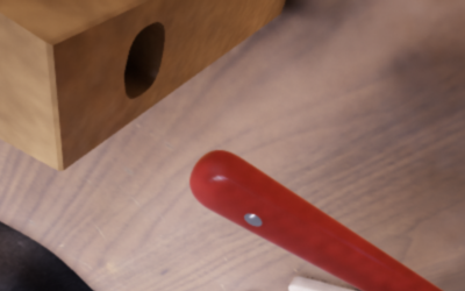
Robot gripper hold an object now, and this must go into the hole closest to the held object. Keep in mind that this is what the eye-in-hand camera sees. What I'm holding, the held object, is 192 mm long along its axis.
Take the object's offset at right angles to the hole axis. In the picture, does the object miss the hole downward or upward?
It misses downward in the picture.
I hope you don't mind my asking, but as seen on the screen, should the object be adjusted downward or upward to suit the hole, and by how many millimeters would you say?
Upward, 13.0 mm
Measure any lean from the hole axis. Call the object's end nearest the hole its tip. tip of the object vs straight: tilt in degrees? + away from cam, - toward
-4°
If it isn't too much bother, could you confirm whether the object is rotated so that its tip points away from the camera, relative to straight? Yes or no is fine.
No
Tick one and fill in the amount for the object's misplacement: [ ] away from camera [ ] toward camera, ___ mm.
Away from camera, 5.1 mm
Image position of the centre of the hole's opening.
(144, 62)
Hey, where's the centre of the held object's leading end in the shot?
(195, 166)
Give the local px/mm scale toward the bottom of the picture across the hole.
4.8
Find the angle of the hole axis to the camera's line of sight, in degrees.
69
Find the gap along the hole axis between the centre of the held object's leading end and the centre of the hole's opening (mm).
16.7
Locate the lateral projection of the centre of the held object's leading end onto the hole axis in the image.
(222, 116)
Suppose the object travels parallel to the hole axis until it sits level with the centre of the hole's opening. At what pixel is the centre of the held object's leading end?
(119, 118)
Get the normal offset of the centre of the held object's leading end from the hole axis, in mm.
14.0
